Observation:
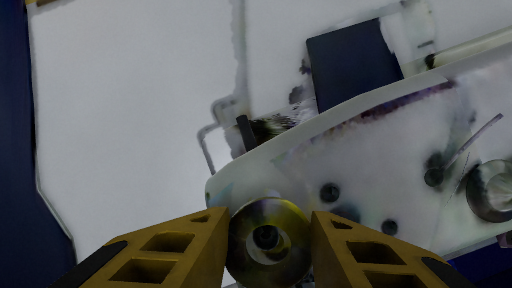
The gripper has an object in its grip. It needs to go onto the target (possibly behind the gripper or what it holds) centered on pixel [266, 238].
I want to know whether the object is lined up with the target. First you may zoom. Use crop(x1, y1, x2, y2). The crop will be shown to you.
crop(190, 128, 350, 288)
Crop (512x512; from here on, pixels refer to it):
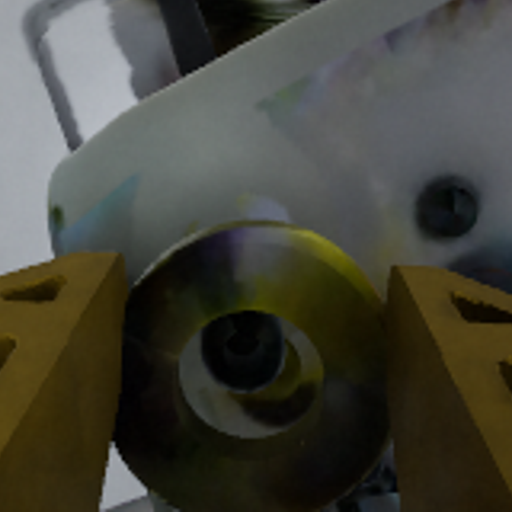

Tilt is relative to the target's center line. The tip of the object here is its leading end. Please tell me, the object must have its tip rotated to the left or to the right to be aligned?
To the left.

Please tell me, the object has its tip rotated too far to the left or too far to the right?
Too far to the right.

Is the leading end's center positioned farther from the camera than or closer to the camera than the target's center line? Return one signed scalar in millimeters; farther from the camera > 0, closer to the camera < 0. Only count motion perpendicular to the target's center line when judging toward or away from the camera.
-0.2

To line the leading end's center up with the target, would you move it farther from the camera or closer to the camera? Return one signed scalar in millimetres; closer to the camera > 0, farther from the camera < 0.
-0.2

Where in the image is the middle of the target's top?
(244, 352)

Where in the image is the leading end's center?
(247, 364)

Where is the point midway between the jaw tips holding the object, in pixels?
(255, 294)

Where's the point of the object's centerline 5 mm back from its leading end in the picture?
(246, 383)

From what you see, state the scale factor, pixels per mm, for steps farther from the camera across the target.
7.7

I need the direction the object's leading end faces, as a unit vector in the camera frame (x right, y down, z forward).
[0.07, -0.06, 1.00]

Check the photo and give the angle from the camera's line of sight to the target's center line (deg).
22°

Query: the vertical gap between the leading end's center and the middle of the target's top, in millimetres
4.2 mm

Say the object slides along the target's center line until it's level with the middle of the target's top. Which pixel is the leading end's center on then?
(245, 350)
